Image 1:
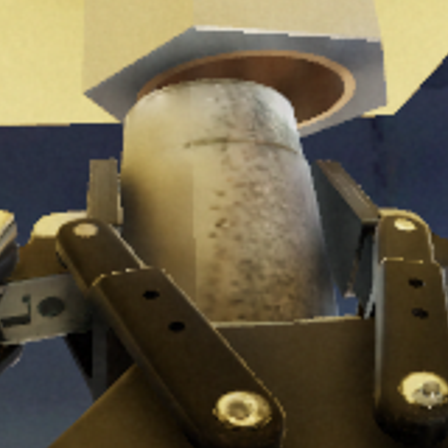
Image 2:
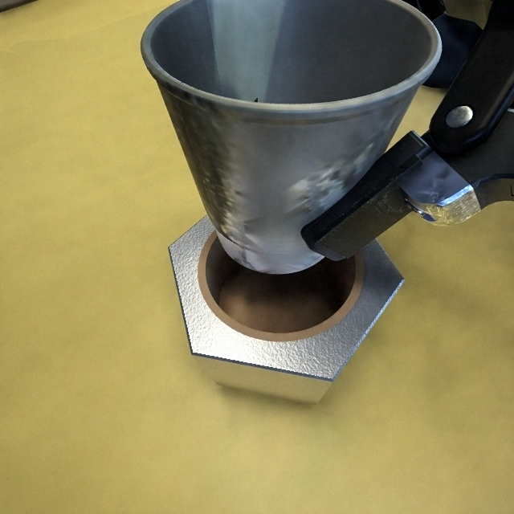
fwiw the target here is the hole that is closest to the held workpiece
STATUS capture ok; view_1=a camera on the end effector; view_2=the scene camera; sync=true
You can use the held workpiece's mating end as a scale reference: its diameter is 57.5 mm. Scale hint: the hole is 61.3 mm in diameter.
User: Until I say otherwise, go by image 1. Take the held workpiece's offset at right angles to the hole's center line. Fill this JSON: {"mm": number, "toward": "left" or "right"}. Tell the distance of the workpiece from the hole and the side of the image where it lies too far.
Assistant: {"mm": 11.4, "toward": "left"}
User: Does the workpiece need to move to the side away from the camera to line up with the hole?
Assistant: Yes
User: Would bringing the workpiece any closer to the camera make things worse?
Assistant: Yes
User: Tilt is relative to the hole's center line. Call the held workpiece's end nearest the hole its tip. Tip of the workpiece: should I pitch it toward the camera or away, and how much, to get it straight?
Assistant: Toward, 3°
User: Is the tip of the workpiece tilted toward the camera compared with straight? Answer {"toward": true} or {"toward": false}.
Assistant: {"toward": false}
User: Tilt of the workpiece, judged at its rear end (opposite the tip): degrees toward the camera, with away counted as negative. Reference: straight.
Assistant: 3°
